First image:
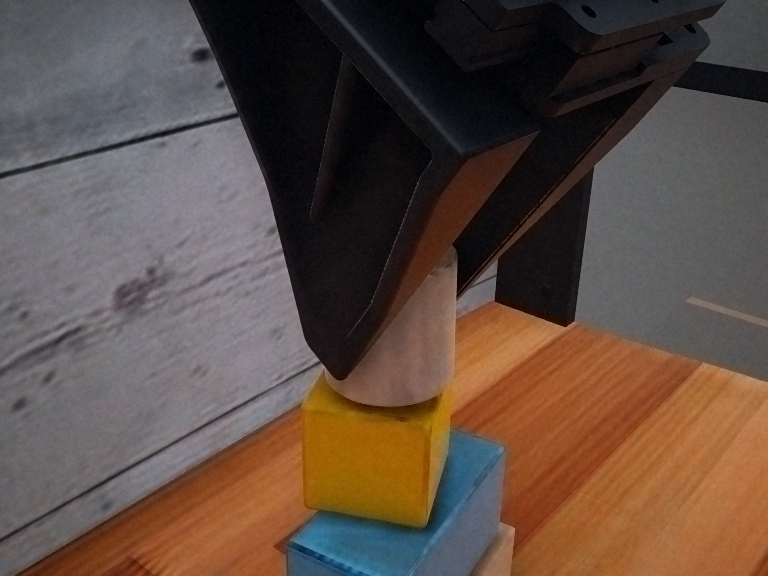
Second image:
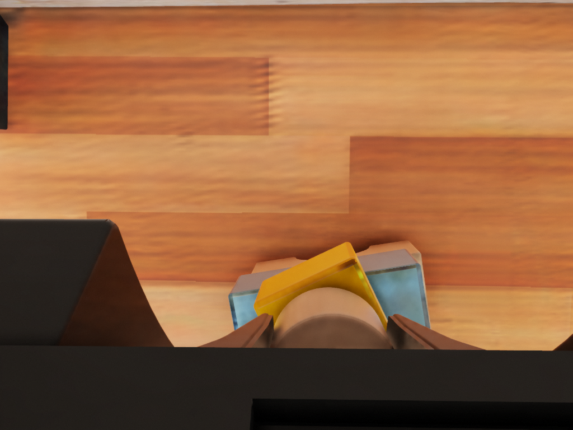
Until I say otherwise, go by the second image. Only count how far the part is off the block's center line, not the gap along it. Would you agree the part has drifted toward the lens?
No
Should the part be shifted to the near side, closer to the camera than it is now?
Yes
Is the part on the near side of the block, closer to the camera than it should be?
No
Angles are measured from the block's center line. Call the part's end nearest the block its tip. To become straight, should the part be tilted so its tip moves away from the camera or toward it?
It should be tilted so its tip moves toward the camera.
